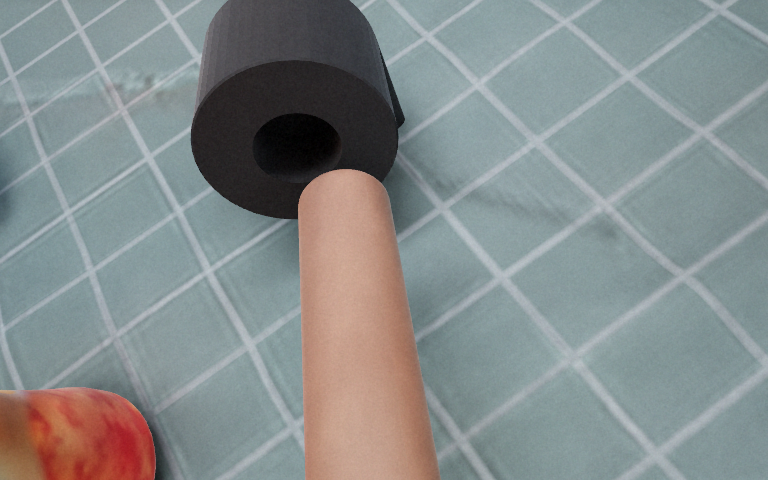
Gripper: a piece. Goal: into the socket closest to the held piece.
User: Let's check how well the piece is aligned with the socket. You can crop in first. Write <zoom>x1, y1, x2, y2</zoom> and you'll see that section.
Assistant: <zoom>130, 0, 590, 460</zoom>
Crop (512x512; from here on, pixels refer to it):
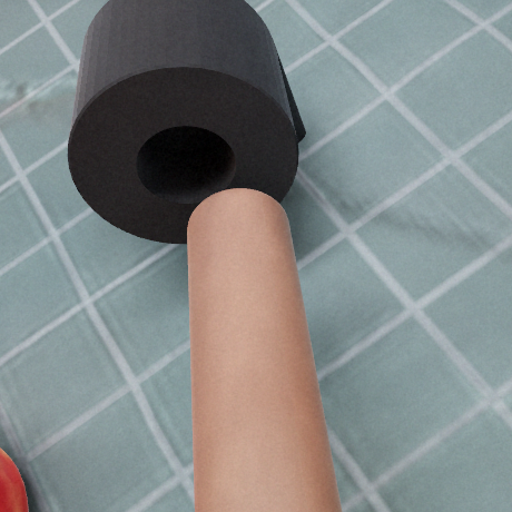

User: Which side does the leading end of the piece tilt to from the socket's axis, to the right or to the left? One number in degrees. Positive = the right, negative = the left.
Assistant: 1

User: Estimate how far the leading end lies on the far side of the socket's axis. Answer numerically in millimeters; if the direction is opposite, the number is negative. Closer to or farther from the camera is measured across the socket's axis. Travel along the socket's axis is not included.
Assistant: -1

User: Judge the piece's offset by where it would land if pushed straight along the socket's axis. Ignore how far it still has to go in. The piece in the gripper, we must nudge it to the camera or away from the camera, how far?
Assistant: Away from the camera, 1 mm.

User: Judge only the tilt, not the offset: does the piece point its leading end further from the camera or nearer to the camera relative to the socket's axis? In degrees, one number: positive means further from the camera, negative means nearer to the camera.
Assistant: 2

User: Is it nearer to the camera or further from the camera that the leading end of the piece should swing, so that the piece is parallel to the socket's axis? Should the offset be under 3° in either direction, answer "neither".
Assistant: neither
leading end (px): (237, 221)
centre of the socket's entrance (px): (186, 167)
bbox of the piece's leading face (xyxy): [190, 184, 284, 254]
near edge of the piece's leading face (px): (235, 184)
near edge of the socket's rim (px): (181, 126)
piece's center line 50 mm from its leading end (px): (254, 383)
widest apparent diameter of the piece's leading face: 94 px
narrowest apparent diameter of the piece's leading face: 69 px
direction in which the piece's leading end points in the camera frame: [-0.12, -0.73, 0.68]
